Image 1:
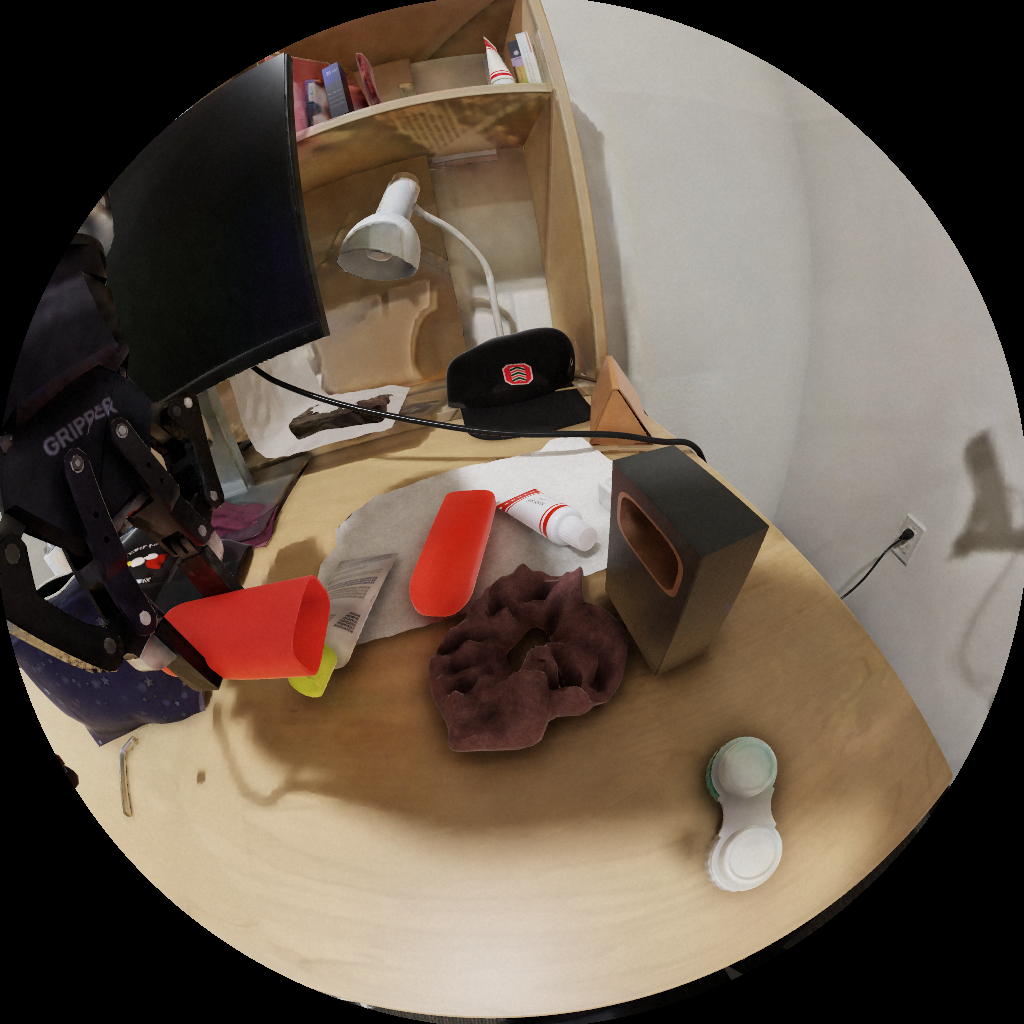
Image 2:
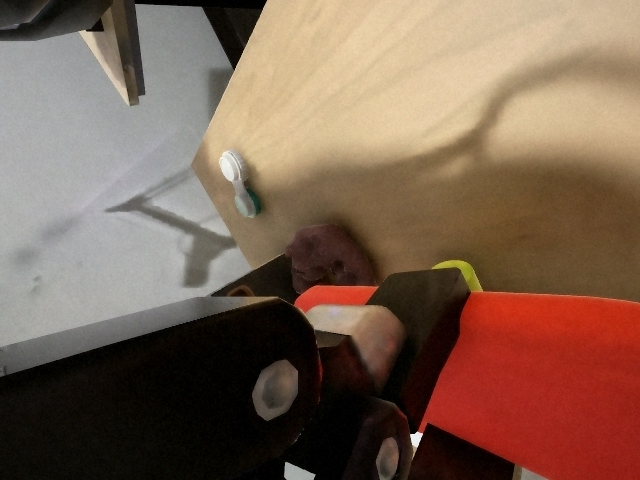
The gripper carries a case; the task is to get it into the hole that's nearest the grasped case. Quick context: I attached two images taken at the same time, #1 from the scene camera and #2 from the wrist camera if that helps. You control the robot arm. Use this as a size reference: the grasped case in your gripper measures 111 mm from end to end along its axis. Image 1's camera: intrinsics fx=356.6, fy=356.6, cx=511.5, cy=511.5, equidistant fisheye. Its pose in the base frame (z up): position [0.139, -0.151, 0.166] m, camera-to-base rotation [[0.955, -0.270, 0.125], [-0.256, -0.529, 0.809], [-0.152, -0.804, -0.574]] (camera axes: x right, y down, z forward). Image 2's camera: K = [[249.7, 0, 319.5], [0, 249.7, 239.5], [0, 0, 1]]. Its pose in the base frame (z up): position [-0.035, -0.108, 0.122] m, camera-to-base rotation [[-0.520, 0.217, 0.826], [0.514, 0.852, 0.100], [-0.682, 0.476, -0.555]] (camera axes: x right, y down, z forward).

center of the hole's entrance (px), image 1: (646, 541)
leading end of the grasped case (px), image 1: (312, 623)
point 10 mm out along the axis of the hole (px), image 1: (624, 549)
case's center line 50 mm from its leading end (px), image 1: (227, 634)
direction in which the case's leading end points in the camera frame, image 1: [0.97, -0.22, 0.04]
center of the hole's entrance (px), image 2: (247, 311)
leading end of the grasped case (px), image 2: (323, 329)
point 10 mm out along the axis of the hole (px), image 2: (250, 311)
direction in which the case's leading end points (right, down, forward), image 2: [-0.57, 0.14, 0.81]
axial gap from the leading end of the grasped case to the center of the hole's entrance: 133 mm
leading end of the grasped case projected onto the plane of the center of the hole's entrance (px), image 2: (245, 317)
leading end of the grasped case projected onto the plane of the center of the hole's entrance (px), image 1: (642, 528)

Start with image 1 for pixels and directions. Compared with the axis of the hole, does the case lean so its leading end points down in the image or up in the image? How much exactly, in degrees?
down, 3.6 degrees

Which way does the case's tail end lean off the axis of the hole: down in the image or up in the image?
up

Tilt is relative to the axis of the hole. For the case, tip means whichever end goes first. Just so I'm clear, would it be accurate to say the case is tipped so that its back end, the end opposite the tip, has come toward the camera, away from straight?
No

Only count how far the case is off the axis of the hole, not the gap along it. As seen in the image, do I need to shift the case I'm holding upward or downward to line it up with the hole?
downward
